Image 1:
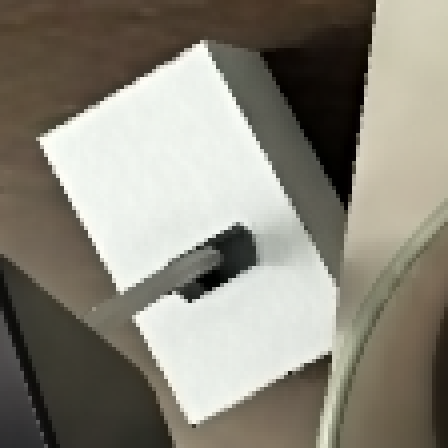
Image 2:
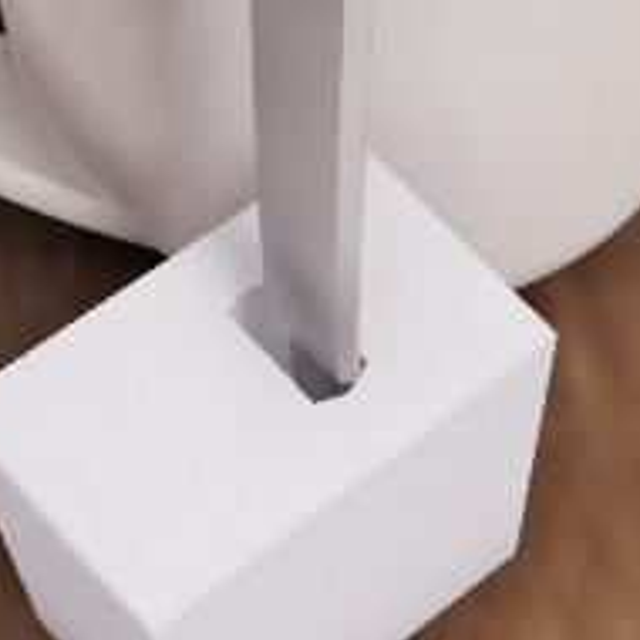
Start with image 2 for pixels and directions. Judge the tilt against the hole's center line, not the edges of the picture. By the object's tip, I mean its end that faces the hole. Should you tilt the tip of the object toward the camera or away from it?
away
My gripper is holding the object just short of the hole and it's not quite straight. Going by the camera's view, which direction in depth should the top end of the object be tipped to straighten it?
Toward the camera
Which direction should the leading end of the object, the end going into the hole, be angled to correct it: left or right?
right
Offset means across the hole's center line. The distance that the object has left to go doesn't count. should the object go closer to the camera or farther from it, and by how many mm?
farther from the camera, 2.4 mm
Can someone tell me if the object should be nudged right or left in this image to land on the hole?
It should be nudged left.
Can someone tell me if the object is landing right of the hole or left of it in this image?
It's landing right of it.
